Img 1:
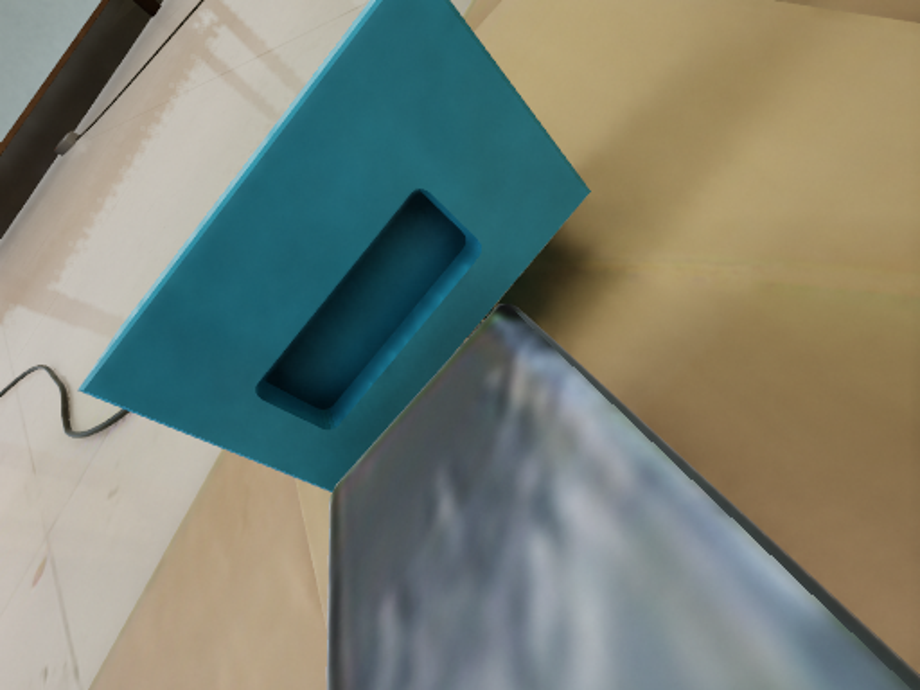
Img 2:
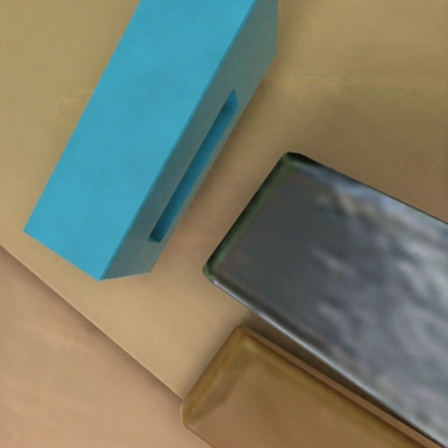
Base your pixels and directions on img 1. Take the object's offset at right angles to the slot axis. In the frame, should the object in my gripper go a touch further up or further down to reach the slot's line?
up
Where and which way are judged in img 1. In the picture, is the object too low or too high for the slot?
It's too low in the picture.
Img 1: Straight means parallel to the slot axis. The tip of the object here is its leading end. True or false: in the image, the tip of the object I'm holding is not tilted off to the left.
True
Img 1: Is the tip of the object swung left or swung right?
It's swung right.
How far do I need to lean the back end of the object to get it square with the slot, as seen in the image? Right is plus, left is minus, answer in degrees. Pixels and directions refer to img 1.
8°
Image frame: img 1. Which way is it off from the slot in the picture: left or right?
Right
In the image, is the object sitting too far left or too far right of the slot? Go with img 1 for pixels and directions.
Right
